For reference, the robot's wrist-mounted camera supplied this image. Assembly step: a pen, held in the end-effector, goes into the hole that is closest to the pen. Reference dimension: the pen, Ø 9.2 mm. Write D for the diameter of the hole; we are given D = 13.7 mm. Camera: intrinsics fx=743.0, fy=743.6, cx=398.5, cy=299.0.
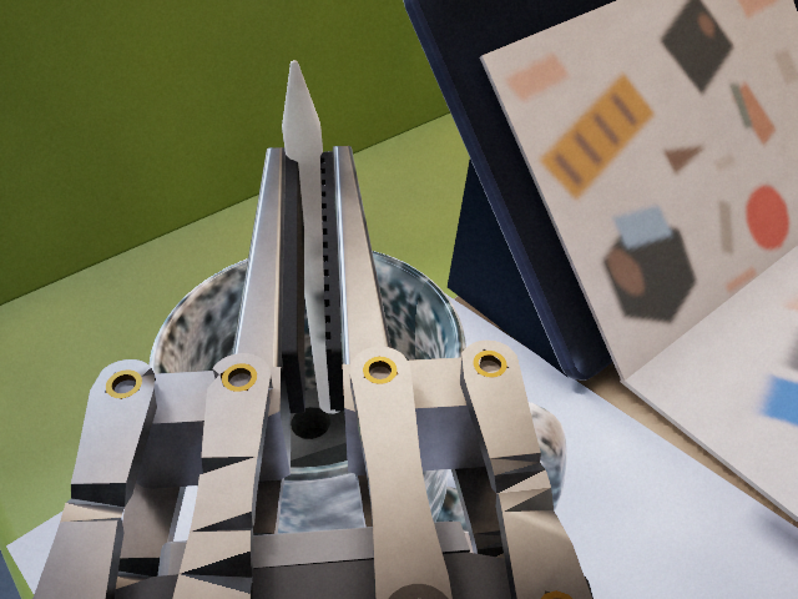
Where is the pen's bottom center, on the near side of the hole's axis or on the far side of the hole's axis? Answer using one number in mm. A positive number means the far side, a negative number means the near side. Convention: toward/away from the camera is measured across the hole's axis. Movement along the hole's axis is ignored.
4.3

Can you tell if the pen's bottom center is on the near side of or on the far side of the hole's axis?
far side

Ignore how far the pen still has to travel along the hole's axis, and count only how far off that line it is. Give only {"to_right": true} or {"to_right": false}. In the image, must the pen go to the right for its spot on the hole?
{"to_right": false}

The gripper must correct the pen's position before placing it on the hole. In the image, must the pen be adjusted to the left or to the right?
To the left

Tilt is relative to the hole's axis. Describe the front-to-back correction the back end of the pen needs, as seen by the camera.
Leaning away from the camera
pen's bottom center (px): [332, 406]
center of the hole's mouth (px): [310, 422]
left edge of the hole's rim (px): [290, 425]
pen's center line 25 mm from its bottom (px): [327, 360]
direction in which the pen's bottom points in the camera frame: [0.00, 0.69, 0.73]
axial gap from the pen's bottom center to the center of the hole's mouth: 2.0 mm
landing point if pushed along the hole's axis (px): [333, 409]
